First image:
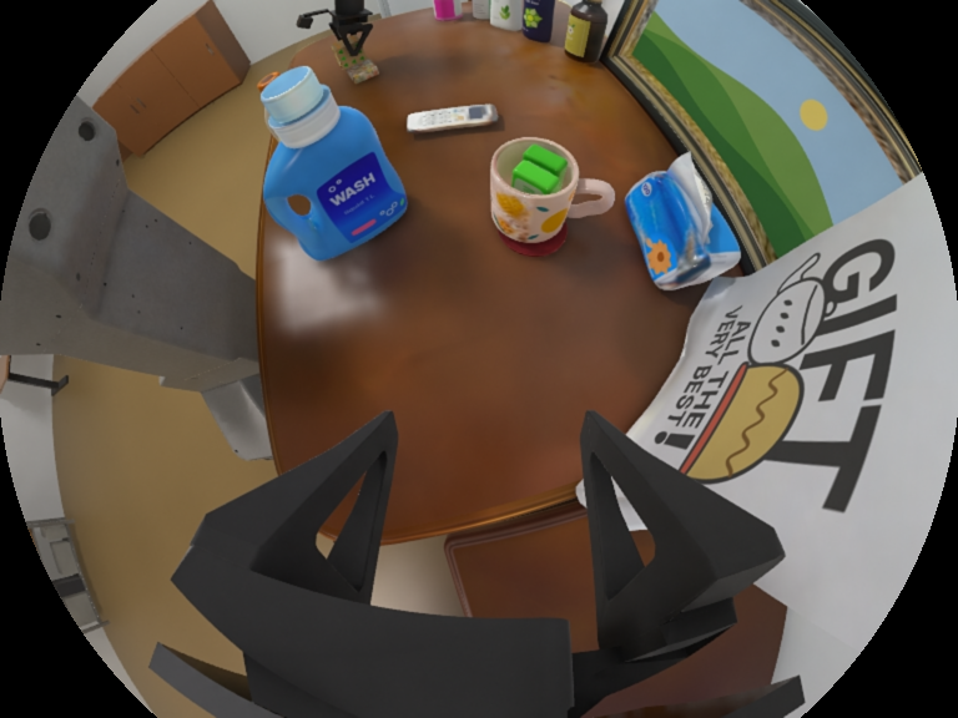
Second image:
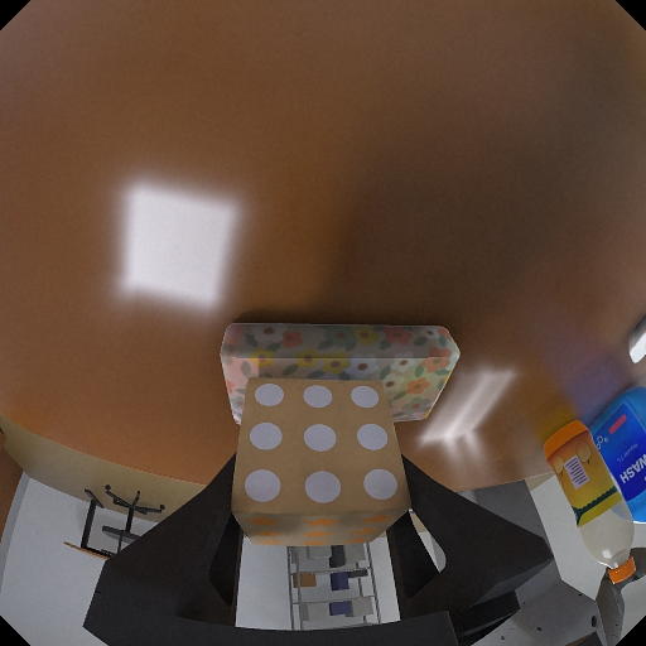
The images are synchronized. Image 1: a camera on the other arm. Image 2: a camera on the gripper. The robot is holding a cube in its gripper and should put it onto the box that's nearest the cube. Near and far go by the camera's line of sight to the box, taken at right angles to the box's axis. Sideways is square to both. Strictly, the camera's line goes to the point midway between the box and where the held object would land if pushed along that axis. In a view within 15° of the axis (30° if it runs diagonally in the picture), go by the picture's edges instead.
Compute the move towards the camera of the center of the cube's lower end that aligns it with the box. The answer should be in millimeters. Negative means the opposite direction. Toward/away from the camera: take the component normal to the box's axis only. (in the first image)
13

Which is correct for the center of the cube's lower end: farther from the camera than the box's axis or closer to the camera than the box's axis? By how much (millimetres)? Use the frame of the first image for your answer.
Farther, 13 mm

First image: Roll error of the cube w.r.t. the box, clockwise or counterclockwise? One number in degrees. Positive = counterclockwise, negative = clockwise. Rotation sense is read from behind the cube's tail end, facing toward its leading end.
0

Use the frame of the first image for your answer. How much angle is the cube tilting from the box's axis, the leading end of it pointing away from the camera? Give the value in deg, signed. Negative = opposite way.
-2

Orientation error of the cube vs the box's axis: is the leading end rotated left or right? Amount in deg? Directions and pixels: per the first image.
0°
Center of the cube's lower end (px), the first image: (352, 61)
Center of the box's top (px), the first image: (358, 64)
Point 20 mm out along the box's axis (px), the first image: (355, 57)
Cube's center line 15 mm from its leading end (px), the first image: (350, 56)
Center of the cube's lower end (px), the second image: (312, 417)
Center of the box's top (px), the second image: (342, 395)
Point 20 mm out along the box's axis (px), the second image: (348, 432)
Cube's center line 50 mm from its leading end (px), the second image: (316, 523)
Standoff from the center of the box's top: 6 mm
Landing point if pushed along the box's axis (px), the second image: (311, 406)
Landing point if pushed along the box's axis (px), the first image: (353, 63)
